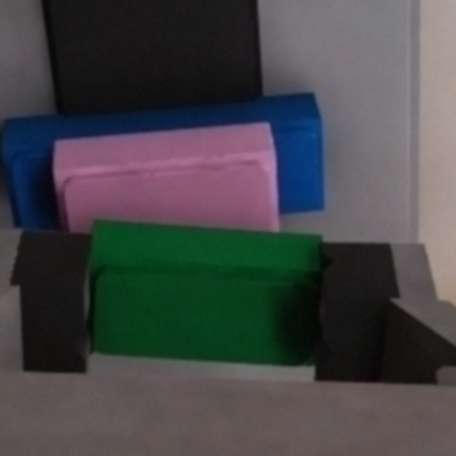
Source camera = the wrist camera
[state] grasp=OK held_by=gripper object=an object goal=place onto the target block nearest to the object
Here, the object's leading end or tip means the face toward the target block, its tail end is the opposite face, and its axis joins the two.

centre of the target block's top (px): (169, 215)
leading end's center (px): (205, 275)
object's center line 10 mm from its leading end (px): (203, 314)
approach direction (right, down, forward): [-0.09, -0.55, 0.83]
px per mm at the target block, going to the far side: 6.1
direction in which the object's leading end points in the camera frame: [-0.01, -0.58, 0.82]
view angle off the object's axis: 33 degrees
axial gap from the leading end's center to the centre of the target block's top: 11 mm
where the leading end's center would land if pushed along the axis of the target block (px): (200, 237)
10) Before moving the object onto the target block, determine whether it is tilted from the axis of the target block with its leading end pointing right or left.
right
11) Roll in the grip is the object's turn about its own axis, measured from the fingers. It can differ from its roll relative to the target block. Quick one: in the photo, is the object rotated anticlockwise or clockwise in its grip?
It's rotated clockwise in its grip.
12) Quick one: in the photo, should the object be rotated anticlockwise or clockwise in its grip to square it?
It should be rotated anticlockwise in its grip.
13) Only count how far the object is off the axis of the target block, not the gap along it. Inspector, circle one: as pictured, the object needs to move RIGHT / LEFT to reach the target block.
Left
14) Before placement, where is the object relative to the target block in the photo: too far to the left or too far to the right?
It's too far to the right.
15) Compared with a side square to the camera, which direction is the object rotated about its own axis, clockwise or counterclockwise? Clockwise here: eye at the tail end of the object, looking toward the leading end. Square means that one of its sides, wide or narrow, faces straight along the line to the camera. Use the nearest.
clockwise
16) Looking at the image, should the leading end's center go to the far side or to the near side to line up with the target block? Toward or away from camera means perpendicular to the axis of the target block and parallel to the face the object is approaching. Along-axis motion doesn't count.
near side
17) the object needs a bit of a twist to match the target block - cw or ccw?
ccw
